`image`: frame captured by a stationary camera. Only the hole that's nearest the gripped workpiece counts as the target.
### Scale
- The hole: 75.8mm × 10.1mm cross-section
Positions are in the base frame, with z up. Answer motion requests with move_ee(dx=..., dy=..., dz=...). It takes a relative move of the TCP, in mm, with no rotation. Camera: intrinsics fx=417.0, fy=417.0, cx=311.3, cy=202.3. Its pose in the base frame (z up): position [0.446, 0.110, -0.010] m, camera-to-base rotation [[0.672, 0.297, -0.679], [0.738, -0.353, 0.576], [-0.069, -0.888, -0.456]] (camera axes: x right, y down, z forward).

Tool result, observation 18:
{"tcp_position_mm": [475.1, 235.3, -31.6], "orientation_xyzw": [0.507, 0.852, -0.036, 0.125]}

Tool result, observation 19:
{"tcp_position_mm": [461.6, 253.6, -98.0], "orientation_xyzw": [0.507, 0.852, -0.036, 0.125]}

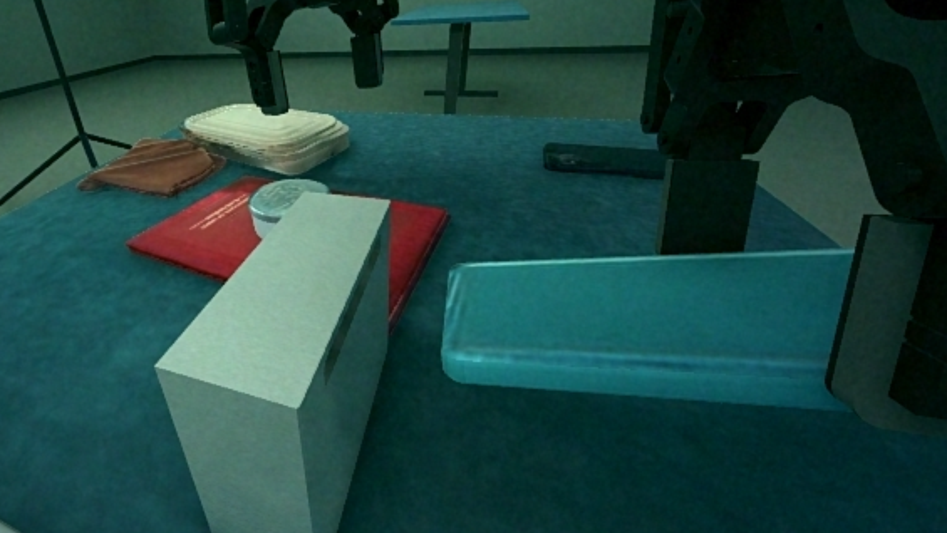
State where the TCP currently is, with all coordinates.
[461.6, 253.6, -98.0]
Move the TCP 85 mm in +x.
move_ee(dx=85.0, dy=0.0, dz=0.0)
